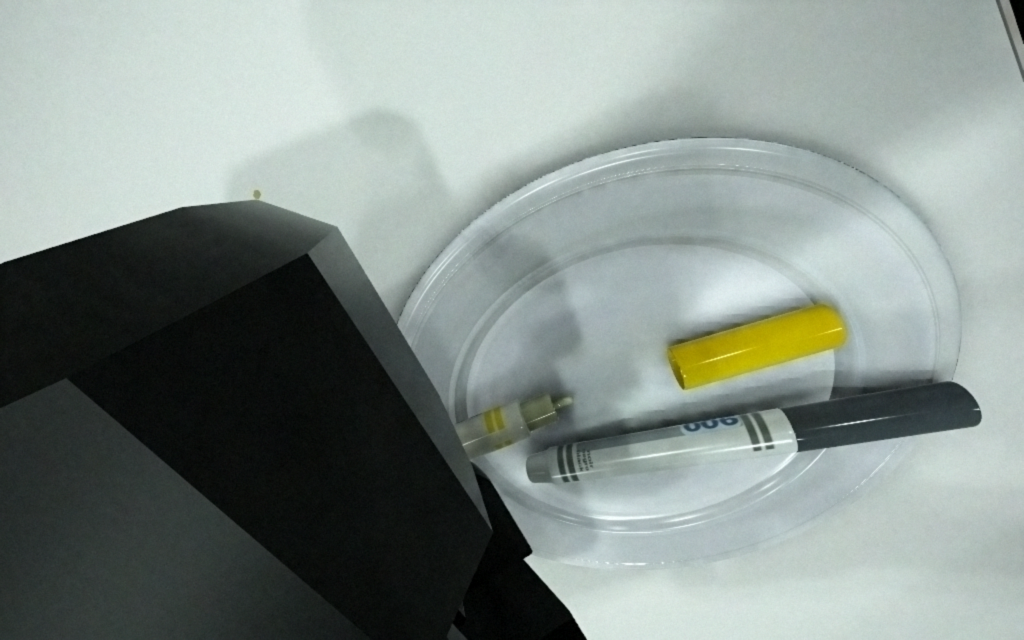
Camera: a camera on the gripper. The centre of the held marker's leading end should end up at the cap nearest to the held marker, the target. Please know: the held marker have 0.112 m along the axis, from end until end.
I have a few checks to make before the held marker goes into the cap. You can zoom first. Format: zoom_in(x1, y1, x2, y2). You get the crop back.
zoom_in(490, 290, 750, 550)
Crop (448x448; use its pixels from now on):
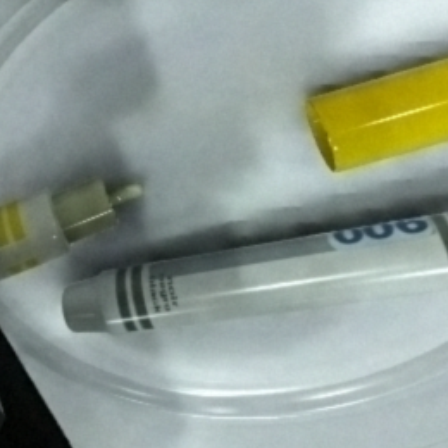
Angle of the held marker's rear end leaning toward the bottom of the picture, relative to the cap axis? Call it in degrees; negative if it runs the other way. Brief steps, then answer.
Leading end at [143, 186]
30 mm back along its center line: [12, 237]
If it were straight, that would be at [12, 223]
The difference has a component of 13.5 px toward the bottom of the picture
At about 4.77 px/mm, that's 13.5 / 4.77 = 2.8 mm
Its rear end leans asin(2.8 / 30) = 5° that way, so its leading end points toward the top of the picture
Answer: 5
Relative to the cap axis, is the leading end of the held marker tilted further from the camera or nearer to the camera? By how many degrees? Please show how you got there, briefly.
If it were straight, the held marker would be seen about 96° from end-on
It's seen about 89° from end-on
Its rear end leans 96 - 89 = 7° nearer to the camera, so its leading end points further from the camera
Answer: further, 7 deg
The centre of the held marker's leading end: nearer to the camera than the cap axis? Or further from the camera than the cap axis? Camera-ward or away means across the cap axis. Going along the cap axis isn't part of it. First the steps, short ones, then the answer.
Leading end at [143, 186], cap at [320, 135]
Gap along the axis ≈ 35.4 mm
Pushed straight in, it lands at [313, 137]
Its miss has a component of 6.7 px further from the camera
Scale that way ≈ 0.86 px/mm
Offset = 6.7 / 0.86 = 7.8 mm
Answer: further
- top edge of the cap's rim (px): [306, 100]
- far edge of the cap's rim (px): [314, 137]
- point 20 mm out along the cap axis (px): [215, 165]
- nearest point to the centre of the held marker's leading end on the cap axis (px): [139, 187]
